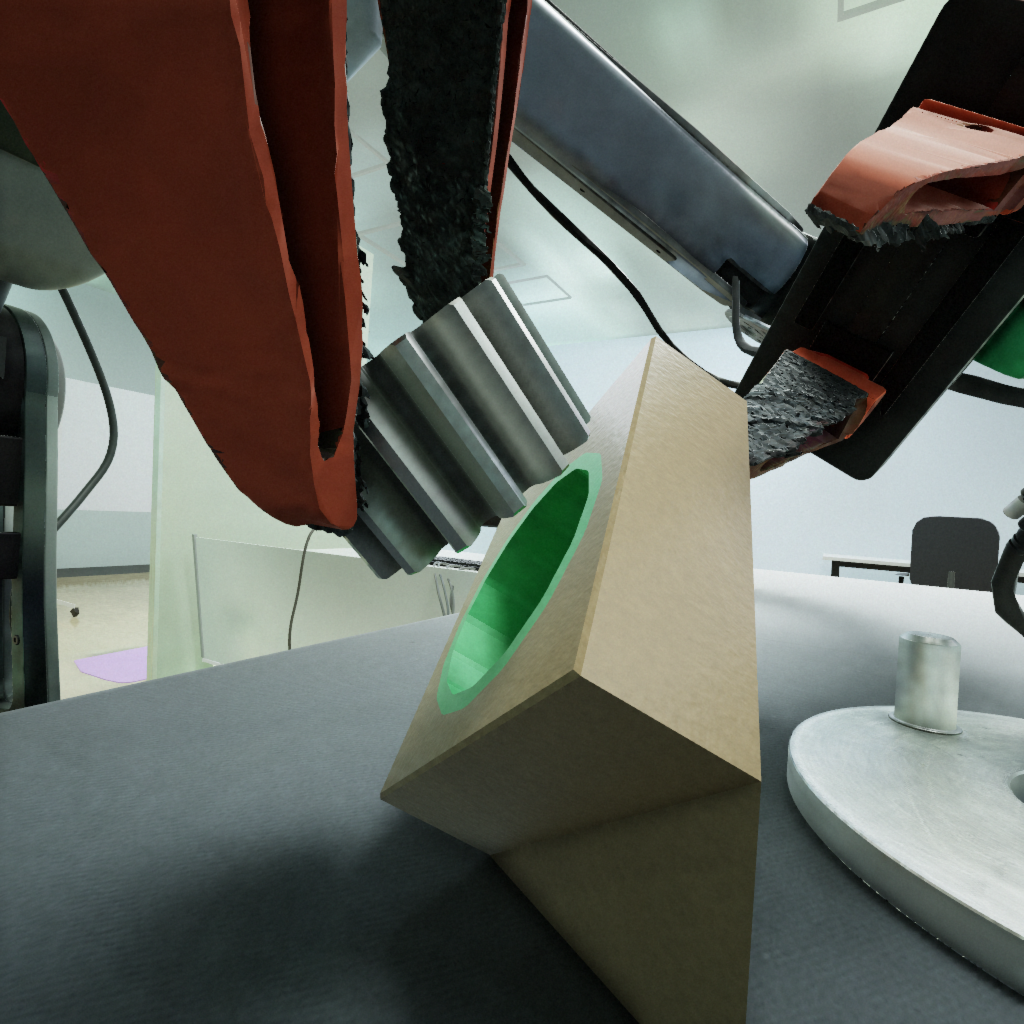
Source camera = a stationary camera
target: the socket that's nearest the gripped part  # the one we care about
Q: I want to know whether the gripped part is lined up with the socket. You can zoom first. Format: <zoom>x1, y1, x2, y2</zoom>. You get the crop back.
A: <zoom>220, 130, 840, 750</zoom>
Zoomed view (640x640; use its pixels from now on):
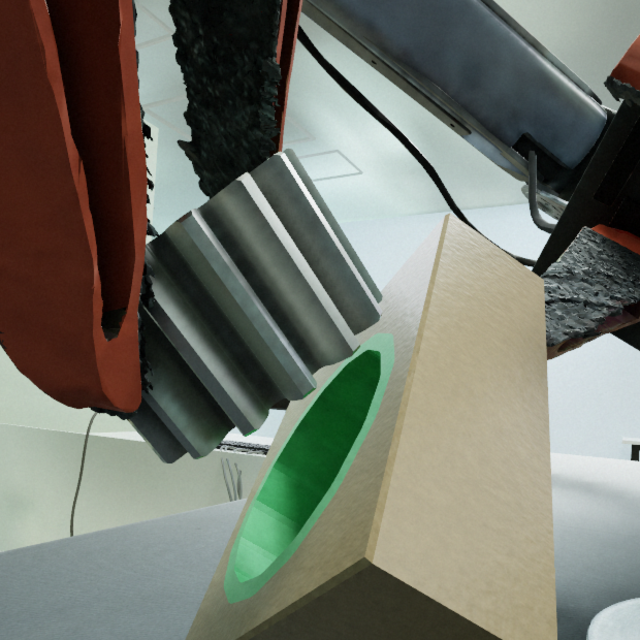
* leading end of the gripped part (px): [268, 373]
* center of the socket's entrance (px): [303, 459]
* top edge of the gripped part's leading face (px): [369, 293]
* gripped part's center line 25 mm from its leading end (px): [168, 236]
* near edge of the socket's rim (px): [331, 485]
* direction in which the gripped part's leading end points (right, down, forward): [0.55, 0.77, 0.31]
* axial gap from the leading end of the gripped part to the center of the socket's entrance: 13.3 mm
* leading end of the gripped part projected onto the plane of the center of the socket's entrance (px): [337, 416]
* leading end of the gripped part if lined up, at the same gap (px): [236, 418]
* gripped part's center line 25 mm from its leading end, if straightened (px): [127, 285]
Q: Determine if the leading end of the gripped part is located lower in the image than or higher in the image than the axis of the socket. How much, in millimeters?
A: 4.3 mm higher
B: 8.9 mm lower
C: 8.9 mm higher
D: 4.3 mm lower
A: C
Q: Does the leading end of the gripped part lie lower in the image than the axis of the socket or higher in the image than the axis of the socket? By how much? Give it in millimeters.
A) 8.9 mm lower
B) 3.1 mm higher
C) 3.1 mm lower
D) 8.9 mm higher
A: D
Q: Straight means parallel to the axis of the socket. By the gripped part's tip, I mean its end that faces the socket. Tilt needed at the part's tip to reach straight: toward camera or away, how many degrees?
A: Toward, 11°
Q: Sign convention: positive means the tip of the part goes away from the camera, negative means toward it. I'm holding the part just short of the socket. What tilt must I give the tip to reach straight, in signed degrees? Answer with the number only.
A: -11
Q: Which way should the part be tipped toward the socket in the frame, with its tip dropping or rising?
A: rising
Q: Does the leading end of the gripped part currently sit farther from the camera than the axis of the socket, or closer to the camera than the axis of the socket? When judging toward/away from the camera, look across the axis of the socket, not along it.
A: closer
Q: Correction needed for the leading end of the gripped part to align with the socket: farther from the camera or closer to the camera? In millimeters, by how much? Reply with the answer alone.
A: farther, 4.8 mm
